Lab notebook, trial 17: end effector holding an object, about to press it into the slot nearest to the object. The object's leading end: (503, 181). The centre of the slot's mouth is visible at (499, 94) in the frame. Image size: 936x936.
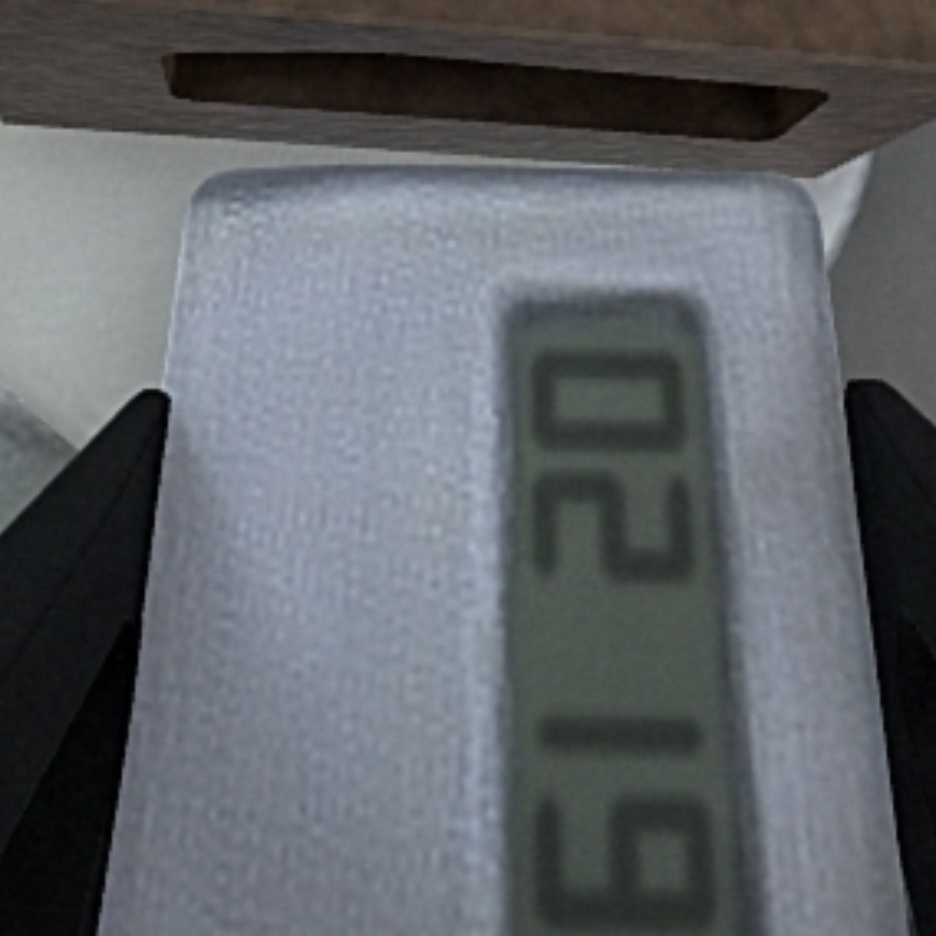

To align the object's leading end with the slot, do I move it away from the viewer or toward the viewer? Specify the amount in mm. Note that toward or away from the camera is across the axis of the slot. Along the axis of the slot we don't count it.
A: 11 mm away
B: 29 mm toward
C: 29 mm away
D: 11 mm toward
D
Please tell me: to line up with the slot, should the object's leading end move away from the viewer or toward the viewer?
Toward
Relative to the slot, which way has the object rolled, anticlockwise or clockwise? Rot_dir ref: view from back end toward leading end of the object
Anticlockwise
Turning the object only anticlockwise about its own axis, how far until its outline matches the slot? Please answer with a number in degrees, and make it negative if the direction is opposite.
-12
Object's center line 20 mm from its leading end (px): (503, 449)
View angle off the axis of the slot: 75 degrees
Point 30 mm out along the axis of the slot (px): (496, 535)
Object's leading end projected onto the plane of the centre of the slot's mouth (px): (504, 128)
